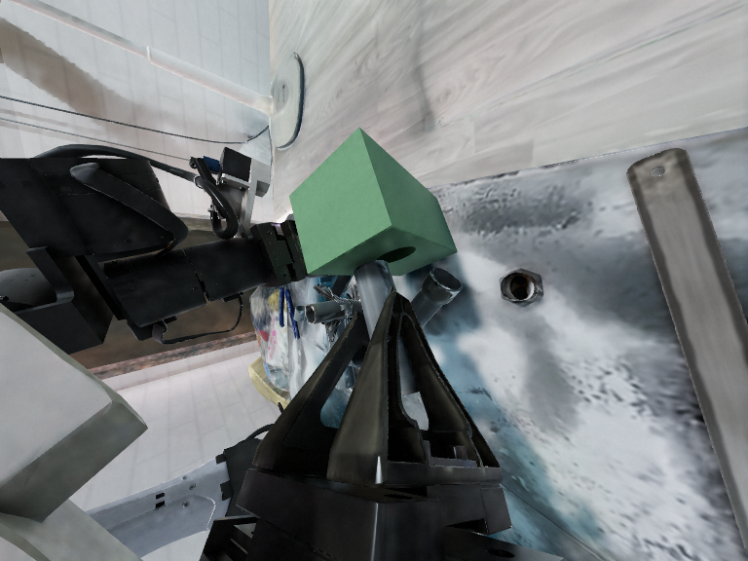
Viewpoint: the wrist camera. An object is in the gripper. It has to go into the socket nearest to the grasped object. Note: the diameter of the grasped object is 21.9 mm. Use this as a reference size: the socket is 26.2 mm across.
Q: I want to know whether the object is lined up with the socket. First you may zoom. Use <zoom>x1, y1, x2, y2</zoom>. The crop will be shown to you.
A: <zoom>260, 230, 460, 430</zoom>
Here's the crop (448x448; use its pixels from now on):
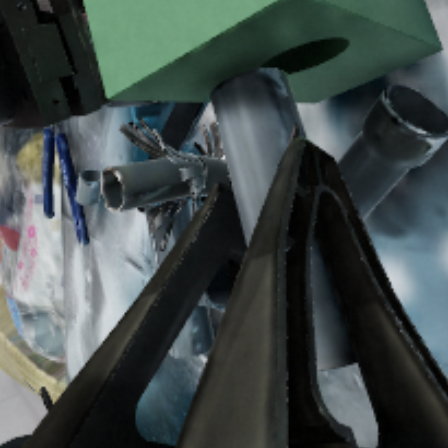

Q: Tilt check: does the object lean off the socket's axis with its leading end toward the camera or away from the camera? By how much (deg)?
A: Away, 8°

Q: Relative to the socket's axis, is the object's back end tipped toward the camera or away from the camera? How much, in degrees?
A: Toward, 8°

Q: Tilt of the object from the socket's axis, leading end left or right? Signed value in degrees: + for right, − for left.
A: 0

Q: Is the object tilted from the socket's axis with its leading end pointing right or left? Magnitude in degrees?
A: 0°

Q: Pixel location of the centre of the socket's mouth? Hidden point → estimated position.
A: [303, 58]

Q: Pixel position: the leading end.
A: [248, 84]

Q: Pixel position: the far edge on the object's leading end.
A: [254, 97]

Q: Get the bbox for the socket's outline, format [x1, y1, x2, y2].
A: [258, 37, 349, 76]

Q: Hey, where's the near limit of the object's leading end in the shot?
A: [241, 69]

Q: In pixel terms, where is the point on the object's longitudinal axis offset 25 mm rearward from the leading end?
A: [272, 171]

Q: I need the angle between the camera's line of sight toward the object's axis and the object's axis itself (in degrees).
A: 67°

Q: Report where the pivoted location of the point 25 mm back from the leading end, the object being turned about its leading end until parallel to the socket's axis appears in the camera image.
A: [274, 172]

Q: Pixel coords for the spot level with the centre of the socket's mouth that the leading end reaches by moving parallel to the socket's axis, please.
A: [245, 75]

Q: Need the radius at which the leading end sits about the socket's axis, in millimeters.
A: 16.6 mm
